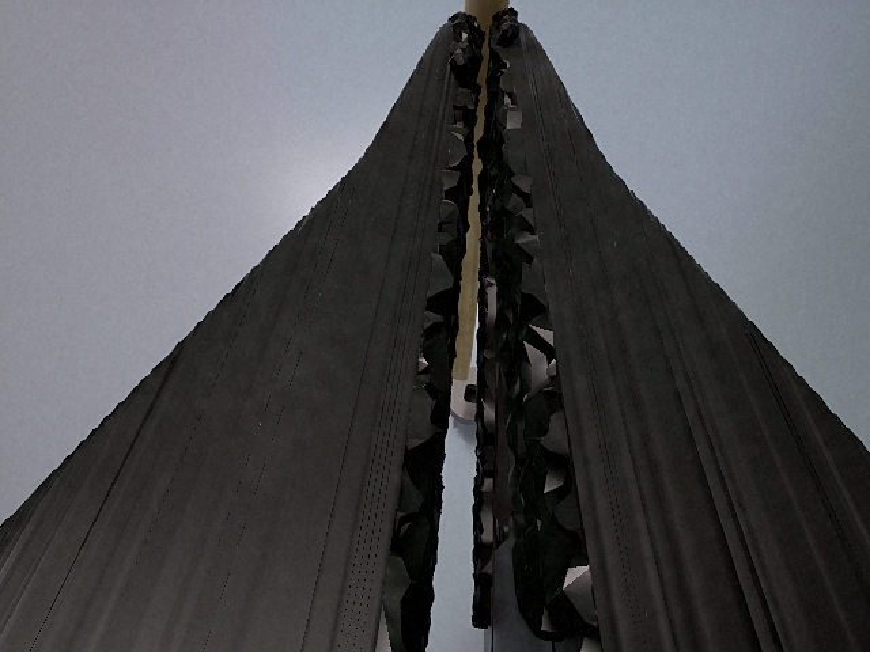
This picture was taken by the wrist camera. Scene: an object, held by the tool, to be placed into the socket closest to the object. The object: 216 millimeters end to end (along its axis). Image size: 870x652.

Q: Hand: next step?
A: Swing the object's rear end 7° down in the image, pivoting on its lower end. Shift the object 0.67 cm right and 0.46 cm down in the image. Then guide it straight in.
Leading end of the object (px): [460, 372]
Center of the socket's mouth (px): [473, 393]
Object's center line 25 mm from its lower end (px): [461, 353]
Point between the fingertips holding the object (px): [482, 58]
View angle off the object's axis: 14°
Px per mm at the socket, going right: 2.3
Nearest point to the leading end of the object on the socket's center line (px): [477, 384]
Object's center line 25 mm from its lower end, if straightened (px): [461, 362]
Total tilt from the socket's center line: 7°
